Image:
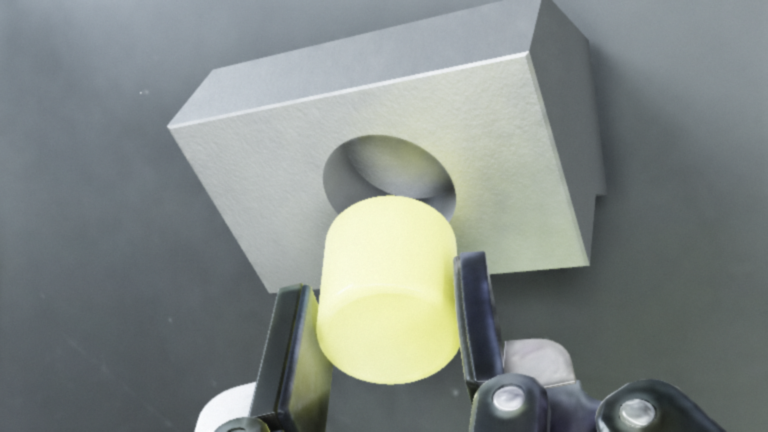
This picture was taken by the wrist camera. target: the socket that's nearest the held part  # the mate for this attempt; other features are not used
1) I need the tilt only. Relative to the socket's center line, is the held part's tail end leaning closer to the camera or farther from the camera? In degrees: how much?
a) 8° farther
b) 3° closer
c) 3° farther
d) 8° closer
d
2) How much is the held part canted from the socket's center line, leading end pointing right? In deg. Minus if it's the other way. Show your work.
Leading end at (390, 248)
20 mm back along its center line: (389, 307)
If it were straight, that would be at (368, 310)
The difference has a component of 19.3 px right
At about 4.63 px/mm, that's 19.3 / 4.63 = 4.2 mm
Its tail end leans asin(4.2 / 20) = 12° that way, so its leading end points left
=> -12
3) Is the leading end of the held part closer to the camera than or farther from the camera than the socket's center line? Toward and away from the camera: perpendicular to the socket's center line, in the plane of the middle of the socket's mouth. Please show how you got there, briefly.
Leading end at (390, 248), socket at (388, 191)
Gap along the axis ≈ 8.0 mm
Pushed straight in, it lands at (398, 226)
Its miss has a component of 28.2 px farther from the camera
Scale that way ≈ 3.06 px/mm
Offset = 28.2 / 3.06 = 9.2 mm
=> farther
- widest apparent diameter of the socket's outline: 137 px
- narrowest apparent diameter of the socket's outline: 102 px
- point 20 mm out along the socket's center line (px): (365, 249)
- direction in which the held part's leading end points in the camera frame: [0.02, -0.61, 0.80]
